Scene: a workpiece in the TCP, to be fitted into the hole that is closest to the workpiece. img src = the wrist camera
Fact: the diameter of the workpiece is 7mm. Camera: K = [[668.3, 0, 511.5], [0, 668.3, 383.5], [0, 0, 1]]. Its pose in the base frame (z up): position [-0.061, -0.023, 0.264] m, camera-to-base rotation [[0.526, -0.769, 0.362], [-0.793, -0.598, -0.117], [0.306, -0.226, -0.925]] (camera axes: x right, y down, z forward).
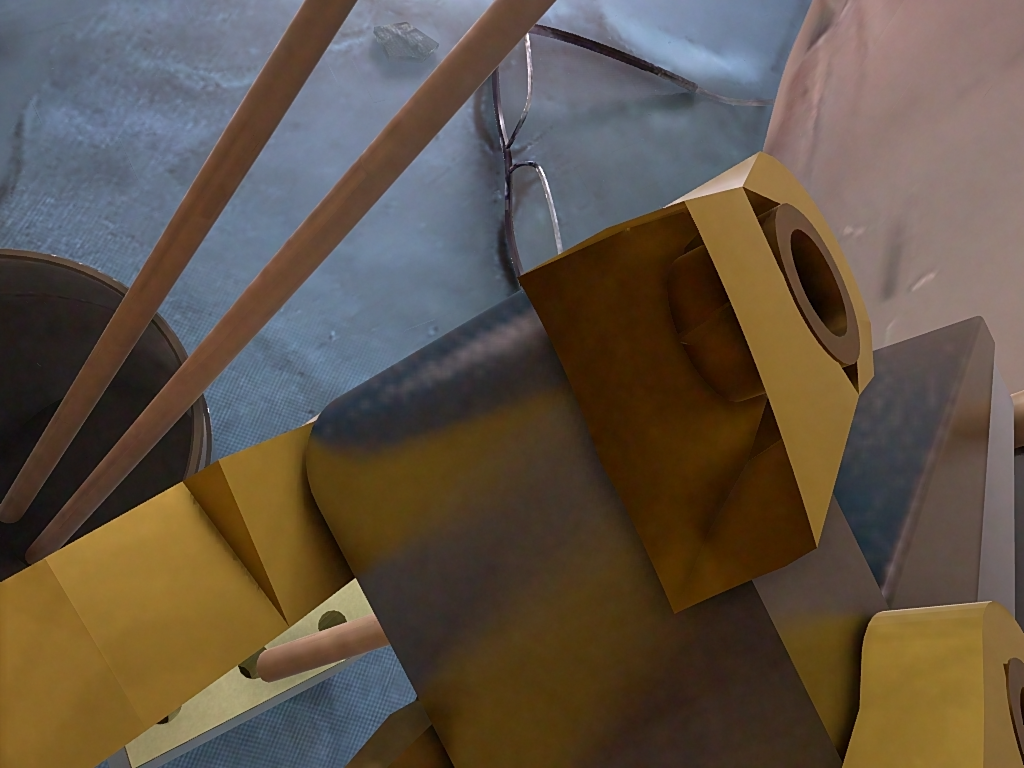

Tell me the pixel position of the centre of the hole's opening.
[255, 661]
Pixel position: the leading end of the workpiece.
[267, 666]
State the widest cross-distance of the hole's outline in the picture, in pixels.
36 px
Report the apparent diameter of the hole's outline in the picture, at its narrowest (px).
32 px
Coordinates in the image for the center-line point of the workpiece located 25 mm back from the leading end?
[348, 640]
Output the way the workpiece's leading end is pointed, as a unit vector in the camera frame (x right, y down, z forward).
[-0.82, 0.40, 0.42]
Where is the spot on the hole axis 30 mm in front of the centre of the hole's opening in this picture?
[288, 627]
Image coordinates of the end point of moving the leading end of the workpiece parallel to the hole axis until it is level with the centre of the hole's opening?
[257, 676]
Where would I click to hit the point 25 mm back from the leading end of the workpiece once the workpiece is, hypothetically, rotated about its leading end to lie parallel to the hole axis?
[298, 637]
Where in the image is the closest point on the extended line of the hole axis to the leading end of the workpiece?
[265, 651]
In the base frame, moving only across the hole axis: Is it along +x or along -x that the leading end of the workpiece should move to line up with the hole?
+x
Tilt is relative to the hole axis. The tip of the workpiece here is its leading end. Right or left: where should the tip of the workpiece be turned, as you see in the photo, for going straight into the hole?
right
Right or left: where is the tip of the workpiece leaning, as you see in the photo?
left
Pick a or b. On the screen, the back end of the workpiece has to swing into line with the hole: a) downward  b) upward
a
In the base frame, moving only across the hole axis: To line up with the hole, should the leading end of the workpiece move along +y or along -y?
+y
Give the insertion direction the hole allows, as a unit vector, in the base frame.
[-0.41, 0.00, -0.91]
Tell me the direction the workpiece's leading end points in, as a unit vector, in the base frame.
[-0.58, 0.36, -0.73]
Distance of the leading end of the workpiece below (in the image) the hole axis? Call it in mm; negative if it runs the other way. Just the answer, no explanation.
+3.0
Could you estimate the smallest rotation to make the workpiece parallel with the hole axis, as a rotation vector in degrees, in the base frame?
[-20, -14, 9]
